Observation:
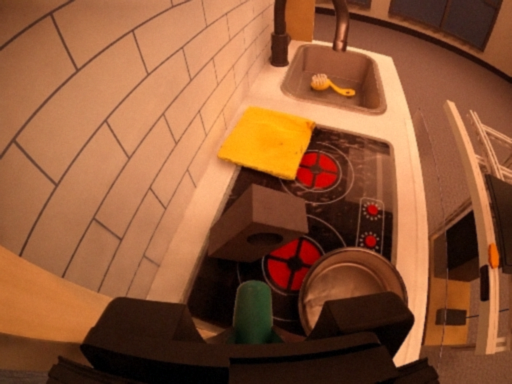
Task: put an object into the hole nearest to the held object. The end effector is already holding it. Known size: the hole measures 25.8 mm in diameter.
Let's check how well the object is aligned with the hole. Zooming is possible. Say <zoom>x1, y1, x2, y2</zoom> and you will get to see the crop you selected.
<zoom>180, 204, 360, 384</zoom>
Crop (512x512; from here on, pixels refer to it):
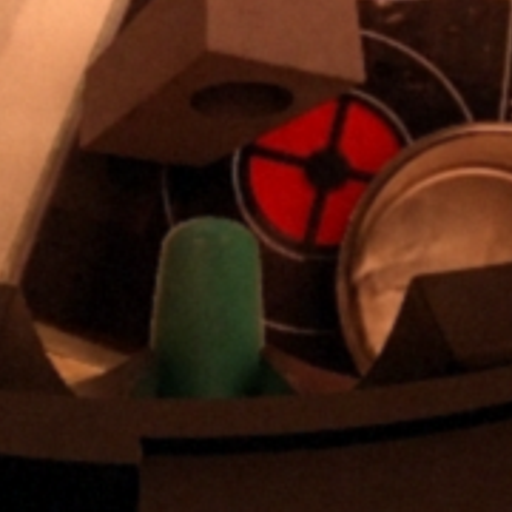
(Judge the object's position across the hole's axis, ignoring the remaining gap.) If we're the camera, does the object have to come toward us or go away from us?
toward us
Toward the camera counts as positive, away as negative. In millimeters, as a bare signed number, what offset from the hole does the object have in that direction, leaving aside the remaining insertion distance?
-5.2
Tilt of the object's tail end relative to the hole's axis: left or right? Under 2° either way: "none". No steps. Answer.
none
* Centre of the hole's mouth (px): [242, 101]
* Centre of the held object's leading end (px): [210, 219]
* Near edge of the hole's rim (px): [243, 81]
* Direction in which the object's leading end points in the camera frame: [0.00, -0.83, 0.55]
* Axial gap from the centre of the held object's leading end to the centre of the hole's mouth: 28.3 mm
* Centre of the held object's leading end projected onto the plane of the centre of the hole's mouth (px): [209, 109]
